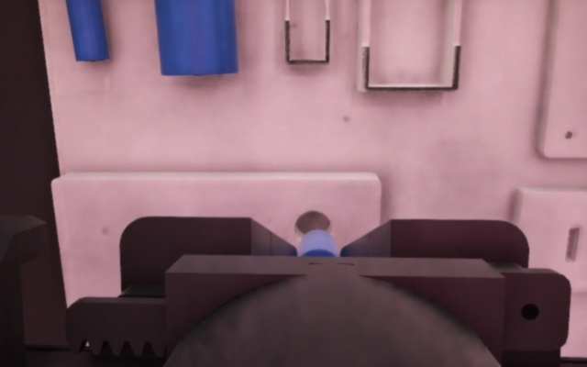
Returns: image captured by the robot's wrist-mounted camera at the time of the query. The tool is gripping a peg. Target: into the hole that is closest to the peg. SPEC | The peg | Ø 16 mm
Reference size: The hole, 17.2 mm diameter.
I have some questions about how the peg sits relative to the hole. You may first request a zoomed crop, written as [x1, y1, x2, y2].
[260, 190, 360, 290]
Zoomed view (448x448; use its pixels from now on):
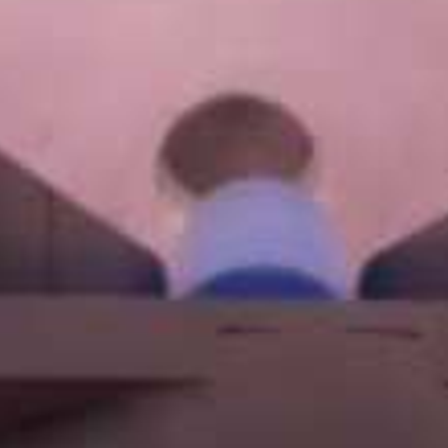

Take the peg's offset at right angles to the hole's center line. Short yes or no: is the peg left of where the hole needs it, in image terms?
No

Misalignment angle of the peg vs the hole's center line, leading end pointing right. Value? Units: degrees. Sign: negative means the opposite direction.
0

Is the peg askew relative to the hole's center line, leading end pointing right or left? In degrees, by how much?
0°

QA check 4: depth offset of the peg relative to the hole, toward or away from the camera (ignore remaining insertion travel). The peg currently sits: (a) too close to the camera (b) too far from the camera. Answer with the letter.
b

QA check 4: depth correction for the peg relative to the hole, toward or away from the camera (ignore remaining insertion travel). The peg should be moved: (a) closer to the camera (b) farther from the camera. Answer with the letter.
a

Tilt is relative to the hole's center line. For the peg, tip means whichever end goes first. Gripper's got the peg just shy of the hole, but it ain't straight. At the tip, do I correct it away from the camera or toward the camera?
Toward

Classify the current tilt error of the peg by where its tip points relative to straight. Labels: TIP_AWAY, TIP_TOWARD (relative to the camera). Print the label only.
TIP_AWAY
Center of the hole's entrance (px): (238, 175)
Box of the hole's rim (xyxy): [155, 95, 320, 254]
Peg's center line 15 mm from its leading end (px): (260, 289)
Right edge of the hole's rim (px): (322, 171)
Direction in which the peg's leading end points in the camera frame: [0.04, -0.03, 1.00]
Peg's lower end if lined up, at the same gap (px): (240, 246)
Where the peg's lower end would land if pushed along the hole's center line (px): (255, 189)
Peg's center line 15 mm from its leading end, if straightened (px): (262, 325)
